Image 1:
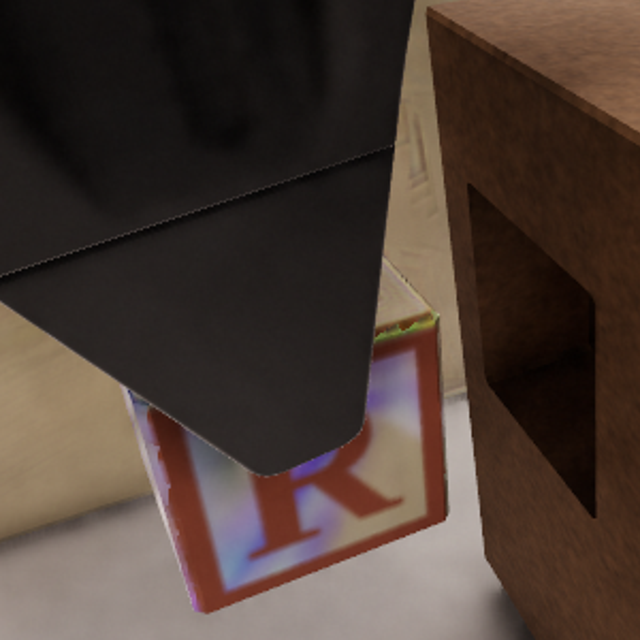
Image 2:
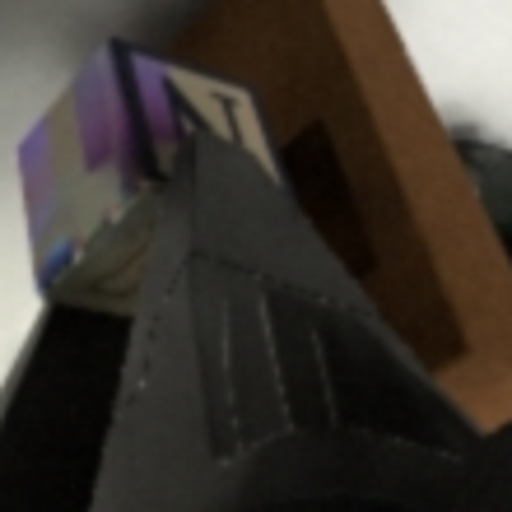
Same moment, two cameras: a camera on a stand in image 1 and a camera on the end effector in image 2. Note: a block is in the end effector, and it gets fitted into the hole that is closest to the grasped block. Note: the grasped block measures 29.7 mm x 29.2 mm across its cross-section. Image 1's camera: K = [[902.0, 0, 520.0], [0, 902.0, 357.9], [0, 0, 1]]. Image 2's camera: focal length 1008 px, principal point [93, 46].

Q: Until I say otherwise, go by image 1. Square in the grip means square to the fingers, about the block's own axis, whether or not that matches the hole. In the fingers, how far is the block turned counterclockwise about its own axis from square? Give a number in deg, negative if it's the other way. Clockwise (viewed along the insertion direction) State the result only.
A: 0

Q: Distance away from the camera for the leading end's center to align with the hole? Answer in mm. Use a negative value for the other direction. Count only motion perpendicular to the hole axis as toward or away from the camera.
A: -2.1

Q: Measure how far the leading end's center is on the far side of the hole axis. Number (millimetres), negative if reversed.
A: +2.1

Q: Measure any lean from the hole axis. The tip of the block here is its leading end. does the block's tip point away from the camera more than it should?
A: yes

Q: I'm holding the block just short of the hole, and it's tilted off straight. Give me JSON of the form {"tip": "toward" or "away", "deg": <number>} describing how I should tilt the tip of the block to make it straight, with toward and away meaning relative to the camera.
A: {"tip": "toward", "deg": 5}

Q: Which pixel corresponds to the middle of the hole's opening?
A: [529, 347]

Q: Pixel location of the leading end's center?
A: [396, 359]

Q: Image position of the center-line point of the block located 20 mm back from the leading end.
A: [231, 408]

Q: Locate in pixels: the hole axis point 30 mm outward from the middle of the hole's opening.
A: [295, 424]

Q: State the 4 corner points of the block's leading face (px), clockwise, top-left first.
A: [340, 203], [444, 313], [454, 522], [362, 392]

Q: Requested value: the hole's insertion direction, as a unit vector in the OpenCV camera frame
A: [0.90, -0.30, 0.33]

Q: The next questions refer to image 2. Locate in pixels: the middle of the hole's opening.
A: [280, 238]

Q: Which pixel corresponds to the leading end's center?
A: [227, 206]

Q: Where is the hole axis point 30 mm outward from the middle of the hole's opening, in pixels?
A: [144, 186]

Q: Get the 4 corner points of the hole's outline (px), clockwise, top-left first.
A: [203, 216], [321, 113], [378, 267], [238, 368]

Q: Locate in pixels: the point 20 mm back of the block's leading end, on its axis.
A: [126, 179]

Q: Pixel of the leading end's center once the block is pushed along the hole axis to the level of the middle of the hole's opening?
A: [298, 234]

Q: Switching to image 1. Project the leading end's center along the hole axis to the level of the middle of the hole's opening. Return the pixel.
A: [515, 321]

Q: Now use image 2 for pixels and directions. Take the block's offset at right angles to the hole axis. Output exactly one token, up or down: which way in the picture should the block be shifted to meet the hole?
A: down

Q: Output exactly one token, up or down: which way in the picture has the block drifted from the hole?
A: up
